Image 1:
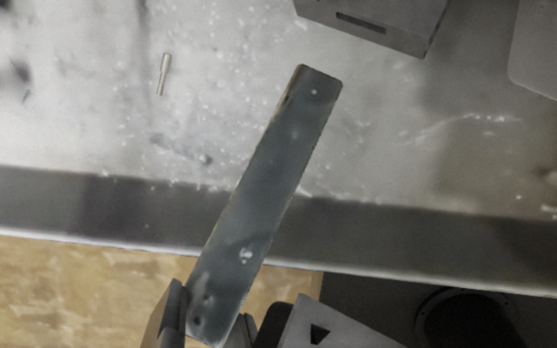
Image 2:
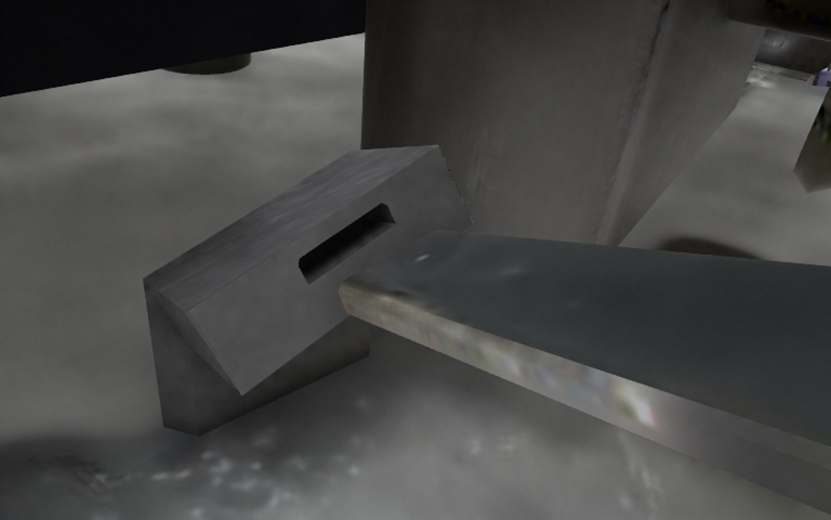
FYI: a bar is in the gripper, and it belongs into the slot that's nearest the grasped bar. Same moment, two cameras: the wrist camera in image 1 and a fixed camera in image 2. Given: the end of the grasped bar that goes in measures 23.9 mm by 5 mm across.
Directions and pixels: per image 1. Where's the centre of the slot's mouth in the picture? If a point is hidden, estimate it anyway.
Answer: (360, 23)
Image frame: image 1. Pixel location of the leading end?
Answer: (321, 72)
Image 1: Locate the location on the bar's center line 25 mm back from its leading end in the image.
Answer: (297, 121)
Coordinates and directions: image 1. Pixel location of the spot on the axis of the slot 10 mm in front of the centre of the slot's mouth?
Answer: (351, 42)
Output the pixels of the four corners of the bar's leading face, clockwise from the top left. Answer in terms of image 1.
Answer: (298, 61), (344, 80), (343, 83), (299, 65)
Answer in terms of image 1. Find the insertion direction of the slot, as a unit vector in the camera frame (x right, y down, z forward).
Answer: [0.44, -0.90, 0.05]
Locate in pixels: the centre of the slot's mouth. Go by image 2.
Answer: (347, 241)
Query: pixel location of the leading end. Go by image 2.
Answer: (389, 268)
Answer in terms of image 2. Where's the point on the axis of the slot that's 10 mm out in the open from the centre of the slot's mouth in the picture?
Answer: (369, 245)
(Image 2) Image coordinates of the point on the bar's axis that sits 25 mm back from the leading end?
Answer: (477, 286)
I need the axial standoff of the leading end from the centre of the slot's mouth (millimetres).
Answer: 28.7 mm
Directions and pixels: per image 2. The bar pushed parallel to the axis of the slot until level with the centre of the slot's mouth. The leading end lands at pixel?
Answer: (323, 251)
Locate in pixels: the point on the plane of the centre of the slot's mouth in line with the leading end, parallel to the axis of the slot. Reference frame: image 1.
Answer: (348, 17)
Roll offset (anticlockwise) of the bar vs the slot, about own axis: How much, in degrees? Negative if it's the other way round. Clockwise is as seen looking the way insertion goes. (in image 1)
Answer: -7
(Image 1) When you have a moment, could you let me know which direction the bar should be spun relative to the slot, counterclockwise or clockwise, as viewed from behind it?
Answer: Counterclockwise
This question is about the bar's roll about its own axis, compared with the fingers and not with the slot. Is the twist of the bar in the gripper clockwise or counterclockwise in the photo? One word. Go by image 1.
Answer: counterclockwise
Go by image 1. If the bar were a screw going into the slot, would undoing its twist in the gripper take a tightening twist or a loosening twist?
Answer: It would take a tightening twist of 24 degrees.
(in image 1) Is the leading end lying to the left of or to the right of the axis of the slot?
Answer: Left
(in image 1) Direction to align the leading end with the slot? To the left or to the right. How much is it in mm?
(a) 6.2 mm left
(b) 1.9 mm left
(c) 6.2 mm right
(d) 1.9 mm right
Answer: c
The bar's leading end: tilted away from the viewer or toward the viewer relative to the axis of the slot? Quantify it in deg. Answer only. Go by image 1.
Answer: Away, 1°
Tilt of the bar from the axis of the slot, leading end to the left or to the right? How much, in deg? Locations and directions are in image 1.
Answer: Left, 1°
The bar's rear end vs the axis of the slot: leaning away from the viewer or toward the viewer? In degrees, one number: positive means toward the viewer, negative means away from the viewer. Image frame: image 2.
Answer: 0
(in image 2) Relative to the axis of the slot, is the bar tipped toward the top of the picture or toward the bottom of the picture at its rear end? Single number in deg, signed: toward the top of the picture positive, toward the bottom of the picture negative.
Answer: 1
